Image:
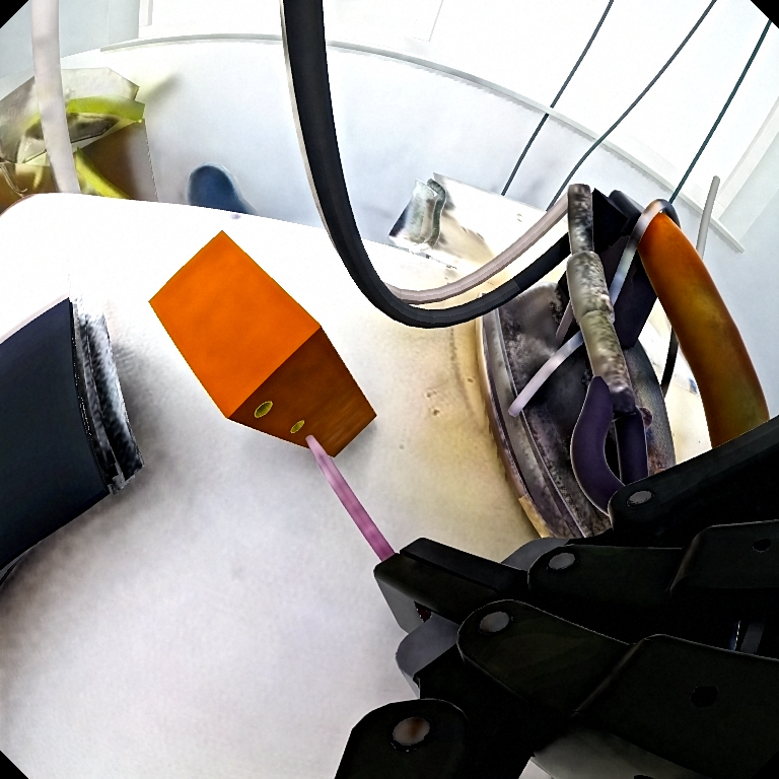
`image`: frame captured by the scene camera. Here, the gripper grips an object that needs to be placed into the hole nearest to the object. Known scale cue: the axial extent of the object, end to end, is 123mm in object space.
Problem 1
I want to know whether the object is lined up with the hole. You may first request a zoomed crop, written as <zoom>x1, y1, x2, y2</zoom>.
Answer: <zoom>280, 380, 390, 490</zoom>
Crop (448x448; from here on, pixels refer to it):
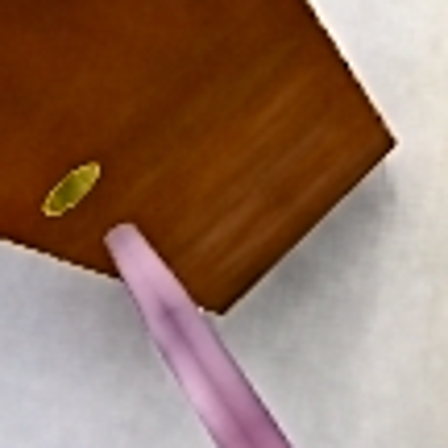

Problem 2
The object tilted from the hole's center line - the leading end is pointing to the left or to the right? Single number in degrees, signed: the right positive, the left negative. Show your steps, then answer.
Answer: Leading end at (119, 234)
10 mm back along its center line: (185, 338)
If it were straight, that would be at (208, 331)
The difference has a component of 22.2 px to the left
At about 13.79 px/mm, that's 22.2 / 13.79 = 1.6 mm
Its tail end leans asin(1.6 / 10) = 9° that way, so its leading end points to the right
Answer: +9

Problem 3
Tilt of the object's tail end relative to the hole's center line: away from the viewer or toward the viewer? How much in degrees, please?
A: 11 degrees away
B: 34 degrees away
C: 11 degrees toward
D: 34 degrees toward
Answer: C
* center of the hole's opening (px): (71, 189)
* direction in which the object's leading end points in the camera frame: [-0.56, -0.69, 0.46]
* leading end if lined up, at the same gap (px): (113, 236)
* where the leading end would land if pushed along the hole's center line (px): (77, 187)
